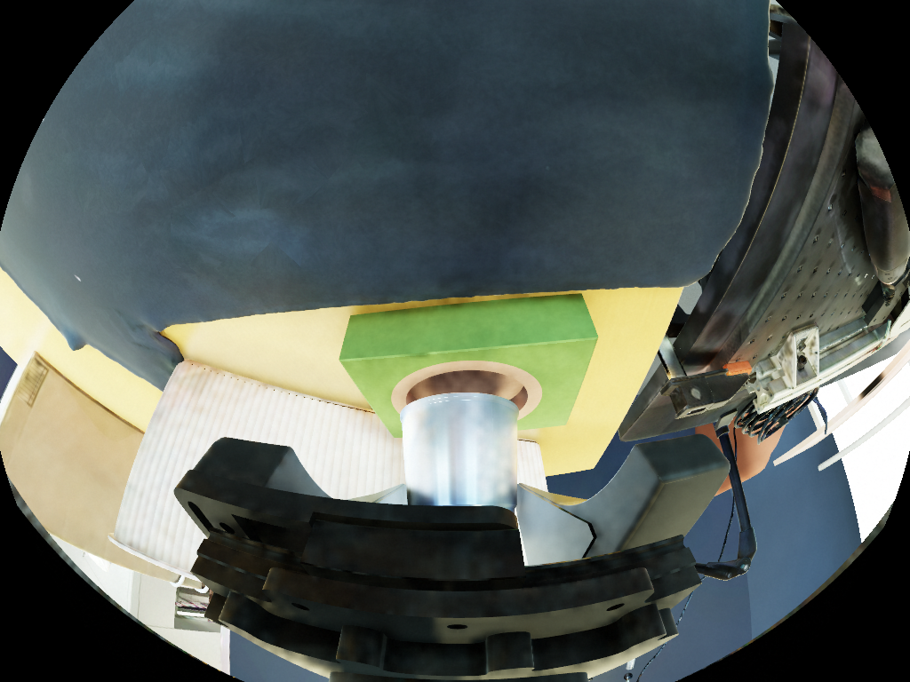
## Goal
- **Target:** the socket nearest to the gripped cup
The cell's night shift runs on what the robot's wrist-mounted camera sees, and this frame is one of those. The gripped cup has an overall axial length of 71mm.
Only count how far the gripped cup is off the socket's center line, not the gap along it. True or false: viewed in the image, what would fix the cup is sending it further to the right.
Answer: True
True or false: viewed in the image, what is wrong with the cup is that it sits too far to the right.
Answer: False
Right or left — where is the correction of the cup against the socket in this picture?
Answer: Right
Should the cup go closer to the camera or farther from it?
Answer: Farther
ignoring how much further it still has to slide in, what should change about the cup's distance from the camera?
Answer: make it farther
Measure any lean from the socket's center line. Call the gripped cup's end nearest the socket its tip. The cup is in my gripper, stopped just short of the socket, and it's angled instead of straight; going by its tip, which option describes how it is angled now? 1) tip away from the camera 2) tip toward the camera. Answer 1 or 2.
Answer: 2
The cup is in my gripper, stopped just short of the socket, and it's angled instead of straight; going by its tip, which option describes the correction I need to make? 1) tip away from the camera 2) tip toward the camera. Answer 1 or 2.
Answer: 1
